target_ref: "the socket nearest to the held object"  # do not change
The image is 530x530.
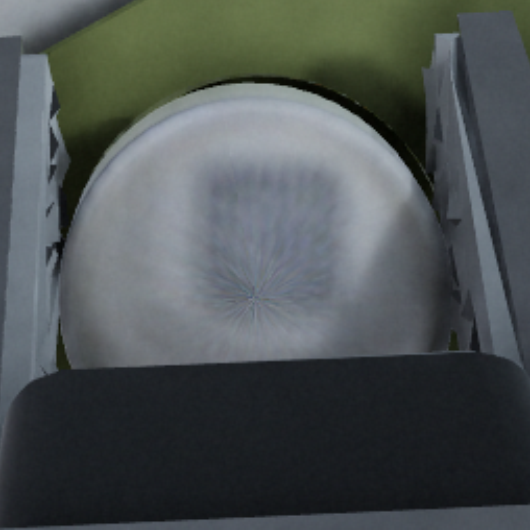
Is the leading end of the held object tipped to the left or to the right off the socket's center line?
Left
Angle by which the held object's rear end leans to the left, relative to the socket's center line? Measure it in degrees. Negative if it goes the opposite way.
-4
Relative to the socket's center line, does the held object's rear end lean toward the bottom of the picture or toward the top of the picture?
Down
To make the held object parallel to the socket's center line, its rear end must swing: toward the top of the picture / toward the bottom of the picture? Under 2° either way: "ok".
Up
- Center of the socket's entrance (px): (258, 268)
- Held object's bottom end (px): (252, 270)
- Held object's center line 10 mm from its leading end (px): (254, 289)
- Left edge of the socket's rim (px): (67, 267)
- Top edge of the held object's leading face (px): (250, 82)
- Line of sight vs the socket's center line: 5°
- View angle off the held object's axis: 8°
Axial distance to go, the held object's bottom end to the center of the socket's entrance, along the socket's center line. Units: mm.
Unclear from nearly end-on: roughly 0 to 17 mm. A side view would settle it.
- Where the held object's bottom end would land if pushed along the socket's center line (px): (256, 265)
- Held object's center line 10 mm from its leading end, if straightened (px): (245, 278)
